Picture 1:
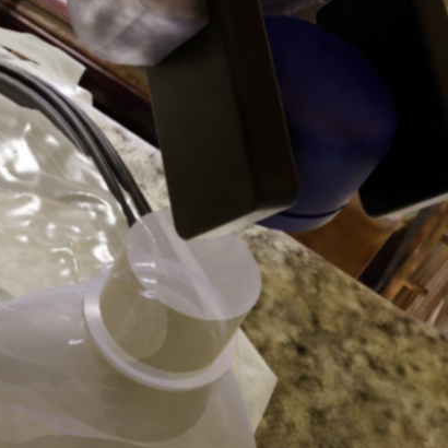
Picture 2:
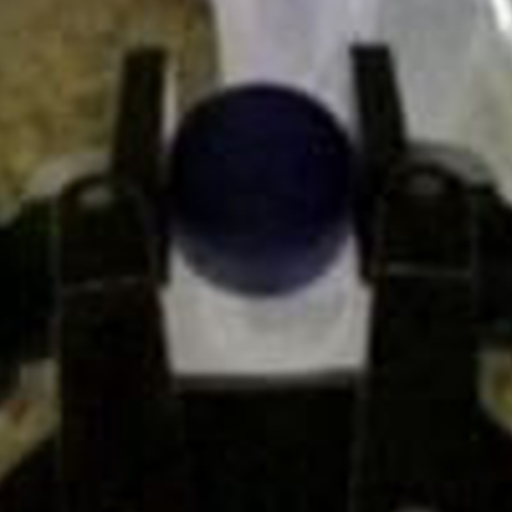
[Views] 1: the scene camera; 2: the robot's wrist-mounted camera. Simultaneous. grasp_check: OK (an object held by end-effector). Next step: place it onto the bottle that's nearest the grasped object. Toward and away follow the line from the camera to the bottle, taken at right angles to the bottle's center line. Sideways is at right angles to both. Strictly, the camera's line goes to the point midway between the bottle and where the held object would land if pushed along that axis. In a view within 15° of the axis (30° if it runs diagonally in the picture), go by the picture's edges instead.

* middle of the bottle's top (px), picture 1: x=195, y=261
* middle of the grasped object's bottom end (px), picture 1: x=259, y=157
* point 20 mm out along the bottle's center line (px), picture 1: x=237, y=182
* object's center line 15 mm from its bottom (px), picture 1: x=302, y=91
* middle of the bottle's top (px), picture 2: x=275, y=265
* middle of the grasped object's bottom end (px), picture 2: x=261, y=214
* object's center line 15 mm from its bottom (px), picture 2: x=259, y=171
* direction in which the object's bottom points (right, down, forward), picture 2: [-0.01, 0.50, 0.87]
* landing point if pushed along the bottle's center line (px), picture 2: x=264, y=266
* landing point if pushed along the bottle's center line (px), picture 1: x=204, y=259

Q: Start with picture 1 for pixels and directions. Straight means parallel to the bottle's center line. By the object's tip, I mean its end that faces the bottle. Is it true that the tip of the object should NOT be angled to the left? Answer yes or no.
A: yes

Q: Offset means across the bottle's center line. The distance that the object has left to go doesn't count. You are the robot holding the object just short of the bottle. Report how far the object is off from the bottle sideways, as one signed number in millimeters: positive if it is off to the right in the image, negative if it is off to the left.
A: +1 mm

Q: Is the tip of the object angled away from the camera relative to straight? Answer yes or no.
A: yes

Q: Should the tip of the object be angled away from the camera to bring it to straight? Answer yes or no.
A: no

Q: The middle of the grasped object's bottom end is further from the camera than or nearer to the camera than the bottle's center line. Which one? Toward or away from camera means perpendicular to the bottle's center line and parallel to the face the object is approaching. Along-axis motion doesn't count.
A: further
